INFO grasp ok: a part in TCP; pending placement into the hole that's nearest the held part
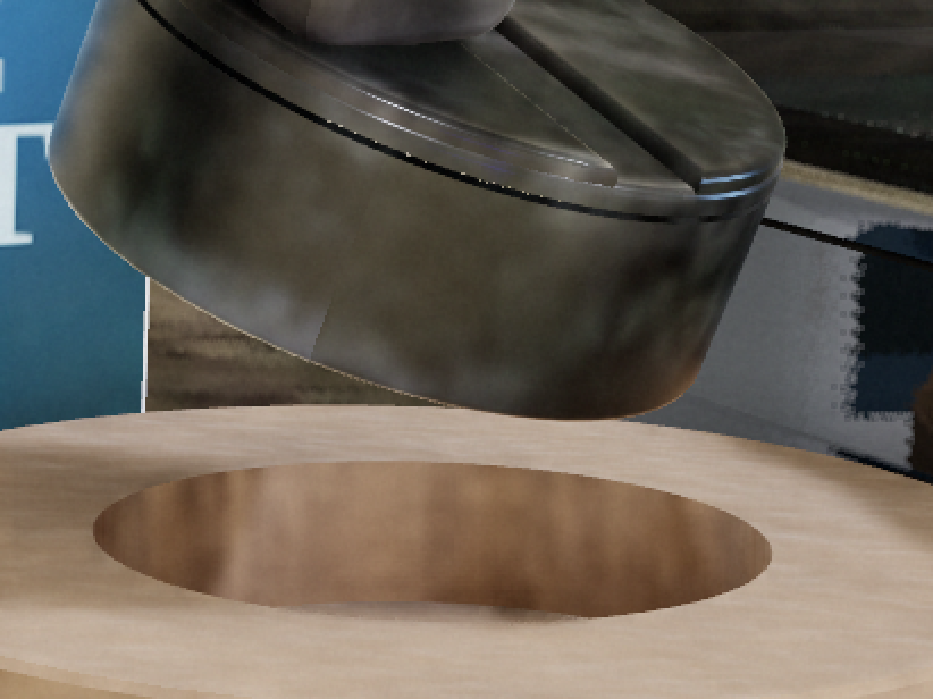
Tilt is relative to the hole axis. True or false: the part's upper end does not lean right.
false

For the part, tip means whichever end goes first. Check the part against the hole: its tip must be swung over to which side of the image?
Right

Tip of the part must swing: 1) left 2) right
2

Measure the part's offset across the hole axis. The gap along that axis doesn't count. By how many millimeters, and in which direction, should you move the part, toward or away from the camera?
5 mm away from the camera

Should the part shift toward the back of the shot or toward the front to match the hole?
Toward the back

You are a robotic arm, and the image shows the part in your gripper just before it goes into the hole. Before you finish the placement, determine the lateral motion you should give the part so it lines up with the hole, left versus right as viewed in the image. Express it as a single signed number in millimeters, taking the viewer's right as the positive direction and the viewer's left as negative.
+6 mm

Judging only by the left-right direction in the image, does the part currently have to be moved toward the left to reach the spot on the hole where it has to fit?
No

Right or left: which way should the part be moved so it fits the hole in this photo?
right

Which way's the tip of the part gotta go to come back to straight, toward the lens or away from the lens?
Toward
